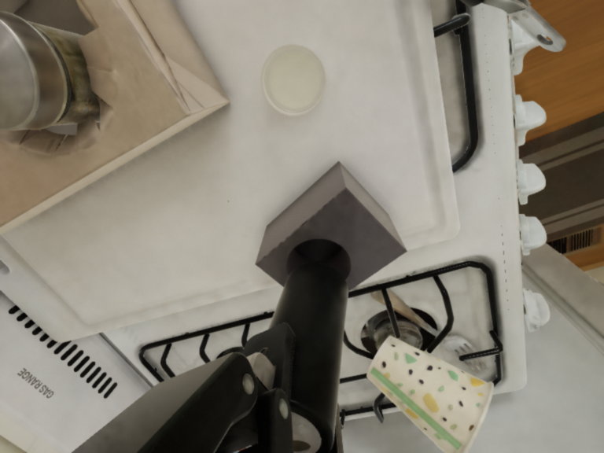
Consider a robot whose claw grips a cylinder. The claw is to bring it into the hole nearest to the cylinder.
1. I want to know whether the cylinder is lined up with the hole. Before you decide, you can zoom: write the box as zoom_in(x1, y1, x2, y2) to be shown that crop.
zoom_in(190, 190, 440, 440)
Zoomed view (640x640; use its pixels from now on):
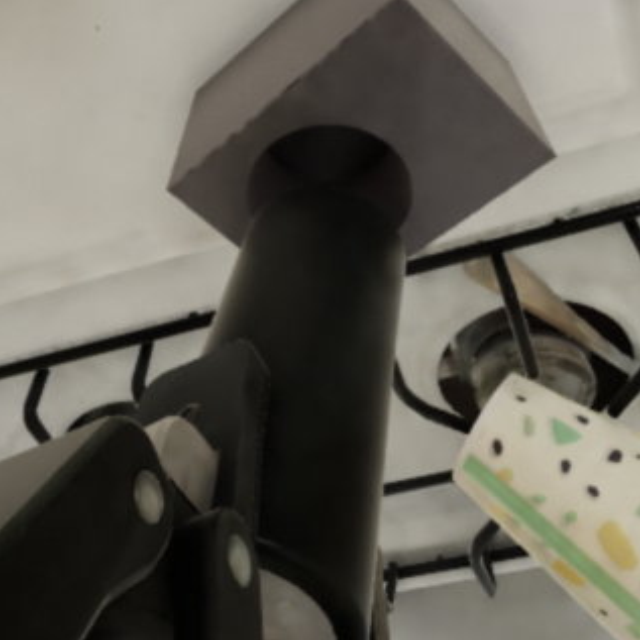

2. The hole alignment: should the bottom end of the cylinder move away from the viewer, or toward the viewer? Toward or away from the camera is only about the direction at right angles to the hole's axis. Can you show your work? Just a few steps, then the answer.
Leading end at (324, 254), hole at (329, 195)
Gap along the axis ≈ 15.0 mm
Pushed straight in, it lands at (324, 217)
Its miss has a component of 21.5 px away from the viewer
Scale that way ≈ 3.01 px/mm
Offset = 21.5 / 3.01 = 7.1 mm
Answer: toward

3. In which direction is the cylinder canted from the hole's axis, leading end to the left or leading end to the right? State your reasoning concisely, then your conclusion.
Leading end at (324, 254)
50 mm back along its center line: (286, 404)
If it were straight, that would be at (326, 422)
The difference has a component of 39.4 px to the left
At about 5.11 px/mm, that's 39.4 / 5.11 = 7.7 mm
Its tail end leans asin(7.7 / 50) = 9° that way, so its leading end points to the right
Answer: right

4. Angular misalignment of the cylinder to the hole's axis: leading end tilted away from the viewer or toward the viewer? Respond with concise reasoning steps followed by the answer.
Leading end at (324, 254)
50 mm back along its center line: (286, 404)
If it were straight, that would be at (326, 422)
The difference has a component of 13.7 px toward the viewer
At about 3.49 px/mm, that's 13.7 / 3.49 = 3.9 mm
Its tail end leans asin(3.9 / 50) = 4° that way, so its leading end points away from the viewer
Answer: away

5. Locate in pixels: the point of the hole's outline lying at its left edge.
(246, 196)

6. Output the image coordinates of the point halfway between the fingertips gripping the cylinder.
(267, 453)

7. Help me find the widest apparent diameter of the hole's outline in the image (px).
166

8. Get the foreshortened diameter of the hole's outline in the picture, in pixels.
135

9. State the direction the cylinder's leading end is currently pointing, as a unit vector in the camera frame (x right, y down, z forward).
[0.19, -0.40, 0.90]

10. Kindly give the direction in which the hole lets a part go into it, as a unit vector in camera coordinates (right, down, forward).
[0.04, -0.47, 0.88]
